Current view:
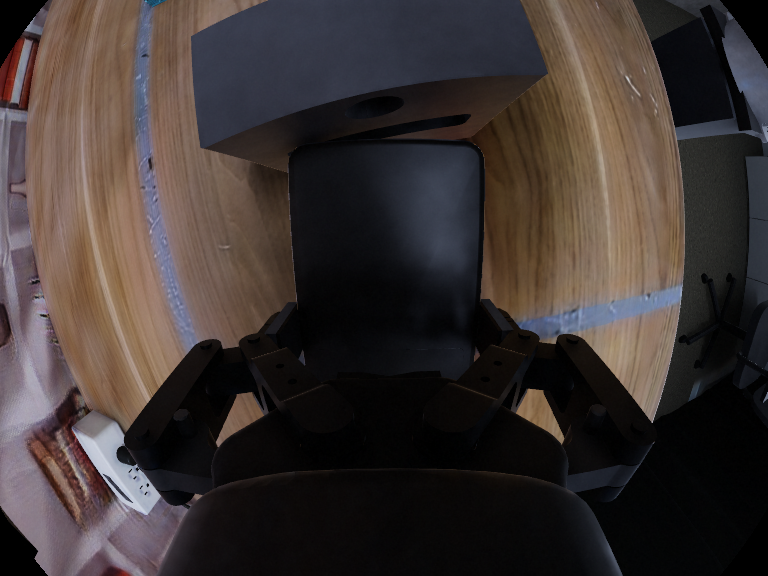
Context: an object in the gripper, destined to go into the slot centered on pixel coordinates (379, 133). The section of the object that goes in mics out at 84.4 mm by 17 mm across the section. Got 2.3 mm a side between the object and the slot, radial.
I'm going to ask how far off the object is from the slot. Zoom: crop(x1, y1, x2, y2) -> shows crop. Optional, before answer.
crop(150, 40, 590, 480)
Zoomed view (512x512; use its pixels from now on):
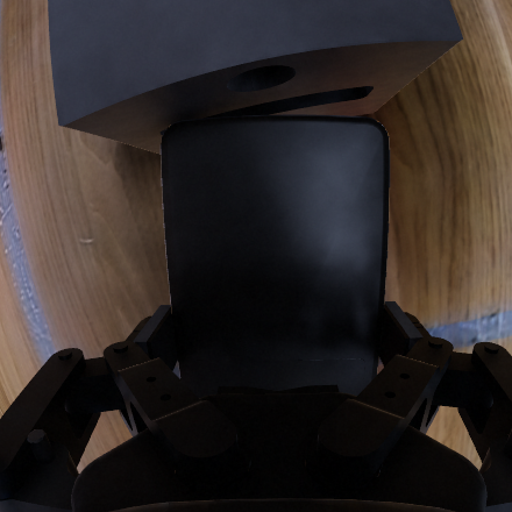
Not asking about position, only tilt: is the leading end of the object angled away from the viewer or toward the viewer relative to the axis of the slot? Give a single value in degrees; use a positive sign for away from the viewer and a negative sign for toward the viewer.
-1
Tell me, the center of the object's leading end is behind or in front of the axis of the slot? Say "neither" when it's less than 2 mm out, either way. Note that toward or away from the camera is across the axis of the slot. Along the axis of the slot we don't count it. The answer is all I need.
In front
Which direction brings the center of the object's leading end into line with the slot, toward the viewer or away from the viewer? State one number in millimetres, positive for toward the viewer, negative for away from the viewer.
-15
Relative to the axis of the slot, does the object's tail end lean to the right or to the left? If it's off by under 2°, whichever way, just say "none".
Left
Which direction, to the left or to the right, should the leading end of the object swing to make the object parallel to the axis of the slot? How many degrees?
Left, 11°
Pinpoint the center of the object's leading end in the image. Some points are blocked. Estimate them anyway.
[274, 117]
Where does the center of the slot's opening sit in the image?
[266, 109]
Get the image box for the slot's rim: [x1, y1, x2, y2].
[156, 84, 376, 139]
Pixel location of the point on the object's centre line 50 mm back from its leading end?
[276, 248]
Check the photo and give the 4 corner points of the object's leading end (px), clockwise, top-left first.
[168, 119], [380, 116], [370, 123], [179, 126]
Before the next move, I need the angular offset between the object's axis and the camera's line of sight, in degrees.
79°
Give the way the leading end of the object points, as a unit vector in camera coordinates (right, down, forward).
[-0.02, -0.96, -0.28]
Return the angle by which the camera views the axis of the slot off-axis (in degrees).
76°
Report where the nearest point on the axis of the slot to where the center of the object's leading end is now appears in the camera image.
[270, 125]
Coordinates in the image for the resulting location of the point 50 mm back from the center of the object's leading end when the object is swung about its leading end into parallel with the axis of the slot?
[302, 246]
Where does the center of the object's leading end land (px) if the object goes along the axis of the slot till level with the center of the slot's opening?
[270, 98]
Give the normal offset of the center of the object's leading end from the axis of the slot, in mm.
15 mm
